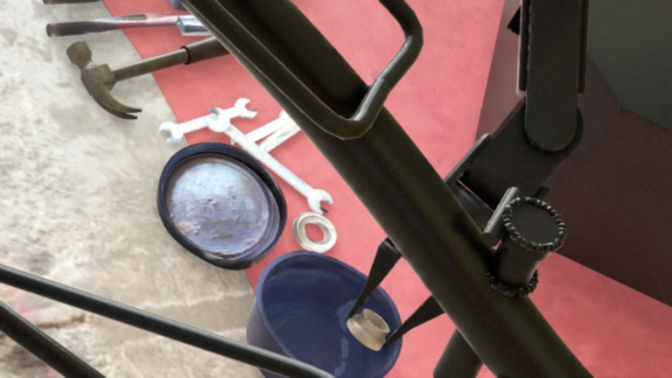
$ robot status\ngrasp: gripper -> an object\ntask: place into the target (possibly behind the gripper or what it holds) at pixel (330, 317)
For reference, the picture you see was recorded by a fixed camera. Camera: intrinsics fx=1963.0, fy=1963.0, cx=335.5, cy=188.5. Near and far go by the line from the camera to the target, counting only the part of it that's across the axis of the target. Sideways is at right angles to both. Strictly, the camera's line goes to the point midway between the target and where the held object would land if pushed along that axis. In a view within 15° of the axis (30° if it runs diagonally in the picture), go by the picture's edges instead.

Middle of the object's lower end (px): (363, 335)
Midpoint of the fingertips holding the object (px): (366, 332)
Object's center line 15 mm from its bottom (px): (374, 323)
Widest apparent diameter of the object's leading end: 43 px
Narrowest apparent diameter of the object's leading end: 14 px
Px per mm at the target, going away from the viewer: 0.9
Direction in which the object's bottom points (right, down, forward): [-0.62, 0.73, 0.29]
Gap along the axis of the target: 0.0205 m
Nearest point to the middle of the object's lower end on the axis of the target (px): (339, 305)
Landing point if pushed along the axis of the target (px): (353, 346)
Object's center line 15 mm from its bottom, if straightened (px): (370, 326)
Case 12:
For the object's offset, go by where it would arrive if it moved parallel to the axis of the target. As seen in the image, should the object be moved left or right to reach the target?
Left
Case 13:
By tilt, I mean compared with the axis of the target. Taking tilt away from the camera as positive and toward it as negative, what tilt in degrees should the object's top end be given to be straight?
-30°
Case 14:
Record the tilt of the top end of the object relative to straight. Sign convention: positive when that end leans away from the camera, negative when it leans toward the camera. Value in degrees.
30°
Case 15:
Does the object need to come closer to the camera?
No.
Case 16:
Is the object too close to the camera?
Yes.
